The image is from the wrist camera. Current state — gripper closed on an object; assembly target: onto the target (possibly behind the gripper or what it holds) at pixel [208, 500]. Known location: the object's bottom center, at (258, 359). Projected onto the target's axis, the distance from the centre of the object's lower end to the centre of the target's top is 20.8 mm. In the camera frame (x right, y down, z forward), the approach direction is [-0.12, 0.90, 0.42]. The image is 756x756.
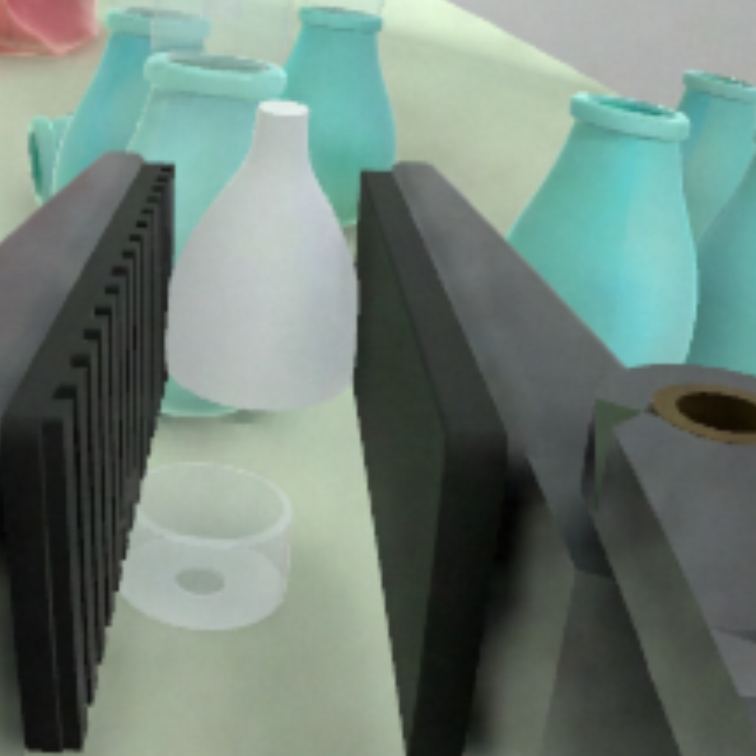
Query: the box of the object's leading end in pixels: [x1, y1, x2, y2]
[160, 312, 357, 412]
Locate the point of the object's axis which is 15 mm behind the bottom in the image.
(272, 220)
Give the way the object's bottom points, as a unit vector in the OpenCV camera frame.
[-0.09, 0.84, 0.53]
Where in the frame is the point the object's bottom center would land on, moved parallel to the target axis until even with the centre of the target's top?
(236, 538)
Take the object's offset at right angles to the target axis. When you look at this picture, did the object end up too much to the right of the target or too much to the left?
right
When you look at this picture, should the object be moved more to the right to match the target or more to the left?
left
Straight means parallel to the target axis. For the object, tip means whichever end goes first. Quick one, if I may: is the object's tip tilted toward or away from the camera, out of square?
Away
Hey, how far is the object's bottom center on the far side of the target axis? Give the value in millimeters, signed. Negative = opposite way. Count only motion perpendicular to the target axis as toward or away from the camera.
-7.6
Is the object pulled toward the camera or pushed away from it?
pulled
